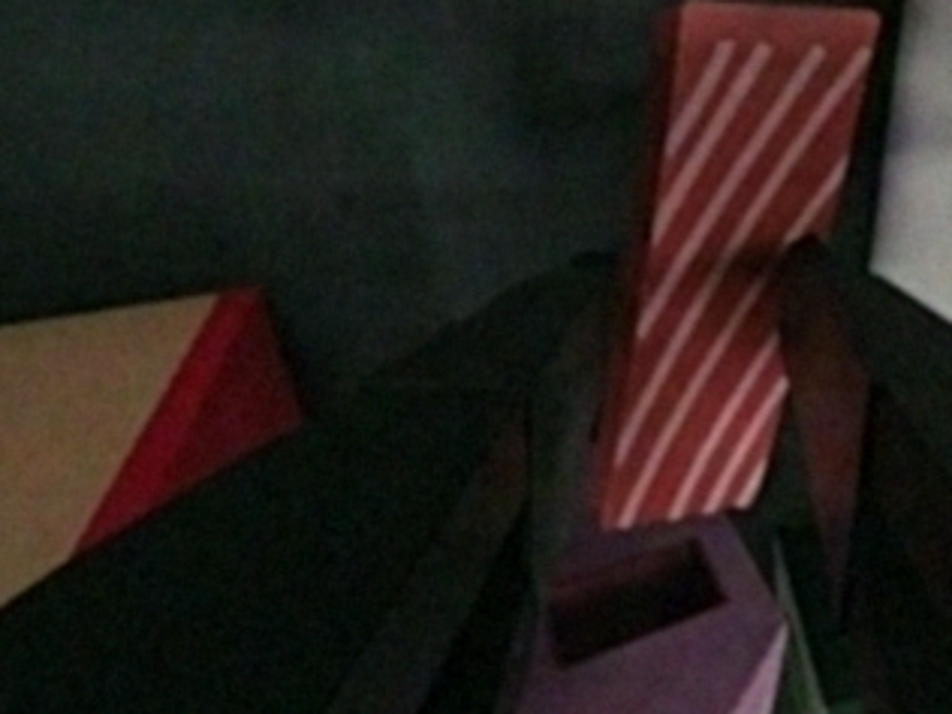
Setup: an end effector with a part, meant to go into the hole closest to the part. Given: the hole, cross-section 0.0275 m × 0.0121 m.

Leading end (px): (671, 494)
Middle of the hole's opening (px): (634, 597)
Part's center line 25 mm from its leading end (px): (696, 370)
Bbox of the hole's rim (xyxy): [543, 539, 725, 666]
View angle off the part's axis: 40°
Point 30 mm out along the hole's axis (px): (645, 462)
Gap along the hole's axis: 22.1 mm
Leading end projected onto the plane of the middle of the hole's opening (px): (661, 590)
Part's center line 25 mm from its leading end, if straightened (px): (684, 367)
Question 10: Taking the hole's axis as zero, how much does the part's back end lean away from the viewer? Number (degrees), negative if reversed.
-1
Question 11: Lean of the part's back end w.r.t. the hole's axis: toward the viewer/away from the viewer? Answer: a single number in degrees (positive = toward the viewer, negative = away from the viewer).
1
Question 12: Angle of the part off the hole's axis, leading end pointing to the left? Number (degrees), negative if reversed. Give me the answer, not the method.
4
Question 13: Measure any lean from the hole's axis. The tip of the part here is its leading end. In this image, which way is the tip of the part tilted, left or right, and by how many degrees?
Left, 4 degrees
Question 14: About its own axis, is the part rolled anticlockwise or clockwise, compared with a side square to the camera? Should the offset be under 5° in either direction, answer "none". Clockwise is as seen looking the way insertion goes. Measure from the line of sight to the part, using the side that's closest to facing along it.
Anticlockwise
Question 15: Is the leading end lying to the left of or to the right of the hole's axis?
Right
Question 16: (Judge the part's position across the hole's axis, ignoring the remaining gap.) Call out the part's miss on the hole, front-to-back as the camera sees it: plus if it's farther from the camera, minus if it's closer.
+1.7 mm
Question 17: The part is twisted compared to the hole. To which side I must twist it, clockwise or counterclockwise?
Counterclockwise
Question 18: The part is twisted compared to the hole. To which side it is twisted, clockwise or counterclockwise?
Clockwise
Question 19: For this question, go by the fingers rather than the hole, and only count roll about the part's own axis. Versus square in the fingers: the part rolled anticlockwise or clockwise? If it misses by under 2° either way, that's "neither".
Anticlockwise
